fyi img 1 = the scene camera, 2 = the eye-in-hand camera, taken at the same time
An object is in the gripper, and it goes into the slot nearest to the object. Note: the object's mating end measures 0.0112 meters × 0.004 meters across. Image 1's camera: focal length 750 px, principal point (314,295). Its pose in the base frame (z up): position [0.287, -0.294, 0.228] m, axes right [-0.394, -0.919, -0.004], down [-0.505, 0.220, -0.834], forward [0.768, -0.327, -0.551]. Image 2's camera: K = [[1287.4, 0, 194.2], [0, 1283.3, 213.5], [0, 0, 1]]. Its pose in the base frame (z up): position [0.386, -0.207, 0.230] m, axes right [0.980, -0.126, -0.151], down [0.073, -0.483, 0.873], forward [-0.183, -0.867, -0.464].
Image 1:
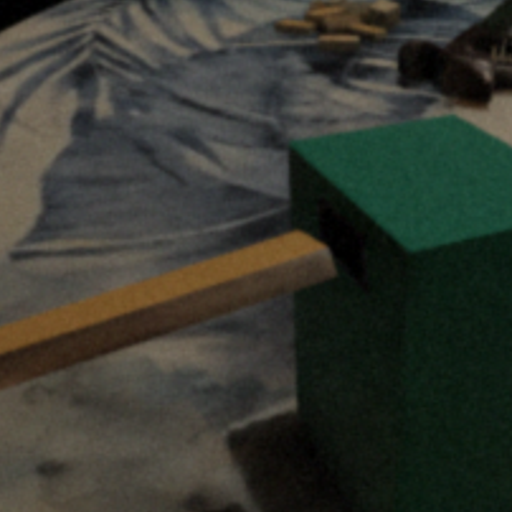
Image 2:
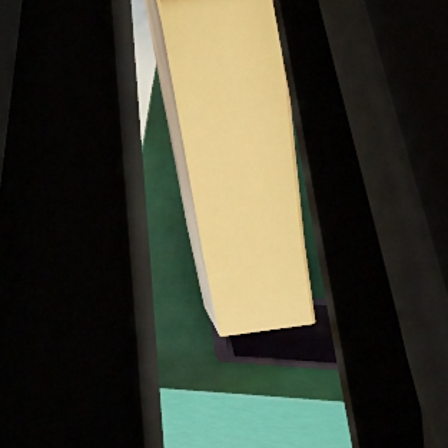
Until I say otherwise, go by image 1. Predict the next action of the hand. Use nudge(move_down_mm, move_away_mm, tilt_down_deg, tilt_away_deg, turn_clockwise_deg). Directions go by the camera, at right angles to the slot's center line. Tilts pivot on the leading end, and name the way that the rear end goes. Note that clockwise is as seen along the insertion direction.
nudge(-0.5, 1.8, -6, -2, 12)

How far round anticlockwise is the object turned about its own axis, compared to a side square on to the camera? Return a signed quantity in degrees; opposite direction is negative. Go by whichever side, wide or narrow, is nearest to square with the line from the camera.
-20
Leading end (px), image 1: (318,251)
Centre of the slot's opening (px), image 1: (342,242)
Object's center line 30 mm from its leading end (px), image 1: (101,324)
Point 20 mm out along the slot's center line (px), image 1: (205,272)
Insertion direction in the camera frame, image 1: [0.92, -0.22, 0.33]
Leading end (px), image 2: (259,316)
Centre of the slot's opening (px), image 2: (279,330)
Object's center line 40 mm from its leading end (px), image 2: (212,59)
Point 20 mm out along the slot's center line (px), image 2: (265,244)
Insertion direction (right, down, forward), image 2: [0.13, 0.48, 0.87]
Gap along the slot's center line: 4.5 mm
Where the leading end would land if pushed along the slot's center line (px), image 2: (263,333)
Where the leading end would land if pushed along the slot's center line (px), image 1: (348,244)

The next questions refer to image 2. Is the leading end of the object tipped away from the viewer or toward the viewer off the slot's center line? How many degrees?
Toward, 6°

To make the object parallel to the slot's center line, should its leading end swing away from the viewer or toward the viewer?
Away
